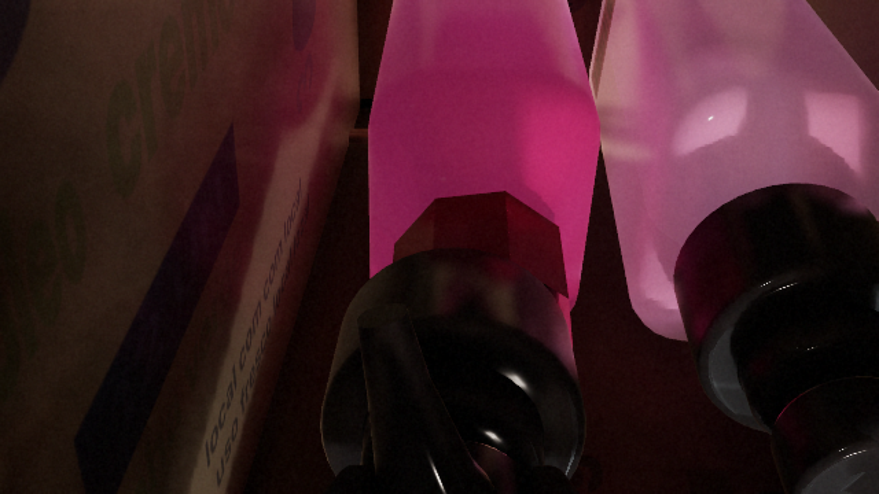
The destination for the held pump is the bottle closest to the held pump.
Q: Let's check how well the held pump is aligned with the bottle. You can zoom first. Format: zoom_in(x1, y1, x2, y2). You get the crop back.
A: zoom_in(230, 4, 720, 494)
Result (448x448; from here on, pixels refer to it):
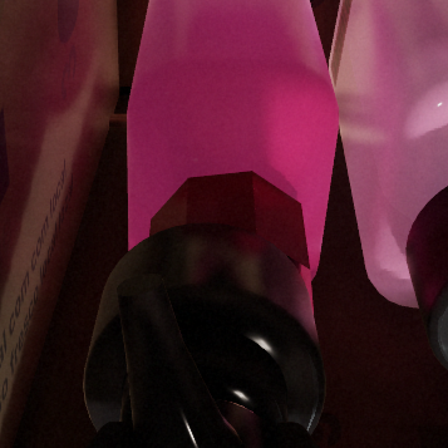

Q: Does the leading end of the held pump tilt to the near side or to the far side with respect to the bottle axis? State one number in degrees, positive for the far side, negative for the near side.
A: 12

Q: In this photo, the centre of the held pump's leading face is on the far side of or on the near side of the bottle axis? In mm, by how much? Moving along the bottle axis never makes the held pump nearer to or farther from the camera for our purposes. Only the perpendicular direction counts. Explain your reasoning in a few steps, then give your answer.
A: Leading end at (205, 319), bottle at (230, 304)
Gap along the axis ≈ 3.9 mm
Pushed straight on, it lands at (205, 304)
Its miss has a component of 0.5 px to the far side
Scale that way ≈ 4.48 px/mm
Offset = 0.5 / 4.48 = 0.1 mm
Answer: far side, 0.1 mm
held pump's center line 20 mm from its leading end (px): (204, 388)
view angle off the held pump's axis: 30°
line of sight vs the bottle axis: 41°
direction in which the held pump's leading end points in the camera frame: [0.02, -0.40, 0.92]
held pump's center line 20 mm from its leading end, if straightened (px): (203, 410)
